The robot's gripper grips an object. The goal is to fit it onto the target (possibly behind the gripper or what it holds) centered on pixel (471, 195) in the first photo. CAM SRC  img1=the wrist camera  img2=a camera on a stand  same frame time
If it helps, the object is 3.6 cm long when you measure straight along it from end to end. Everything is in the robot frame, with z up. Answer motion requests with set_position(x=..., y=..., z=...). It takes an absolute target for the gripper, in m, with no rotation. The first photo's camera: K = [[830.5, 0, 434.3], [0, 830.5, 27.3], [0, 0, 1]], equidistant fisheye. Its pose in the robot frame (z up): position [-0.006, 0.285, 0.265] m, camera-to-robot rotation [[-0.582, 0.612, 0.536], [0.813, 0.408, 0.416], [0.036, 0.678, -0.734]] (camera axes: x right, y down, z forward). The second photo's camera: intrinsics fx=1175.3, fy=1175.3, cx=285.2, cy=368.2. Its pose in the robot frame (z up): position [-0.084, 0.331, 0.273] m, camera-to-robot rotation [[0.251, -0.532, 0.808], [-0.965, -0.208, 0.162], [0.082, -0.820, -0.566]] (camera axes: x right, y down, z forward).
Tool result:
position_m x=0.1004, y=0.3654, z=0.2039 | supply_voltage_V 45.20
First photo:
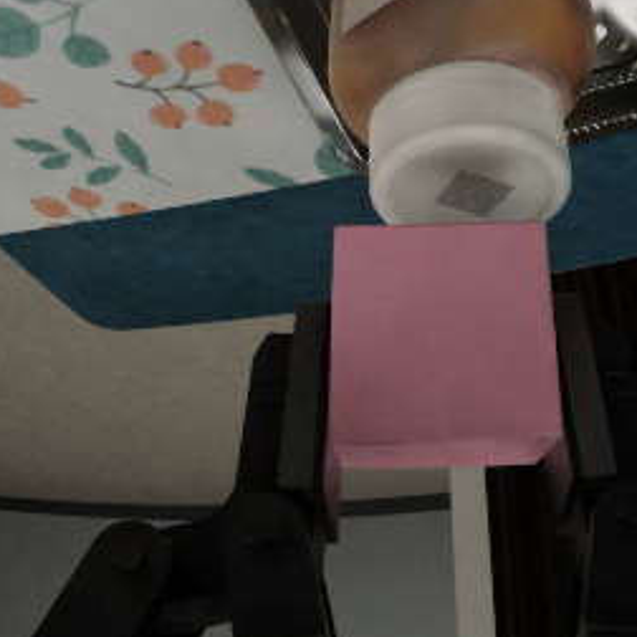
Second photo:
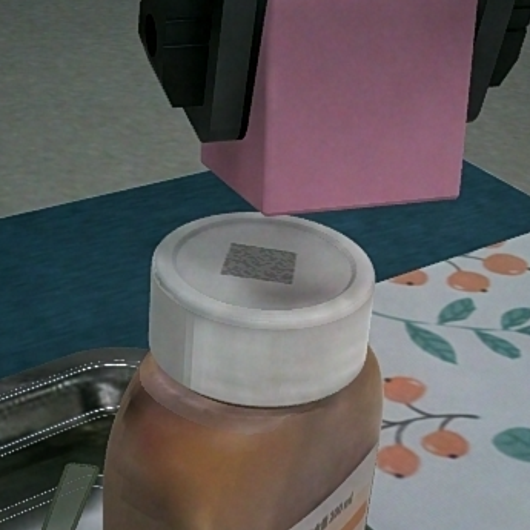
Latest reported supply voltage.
45.20 V
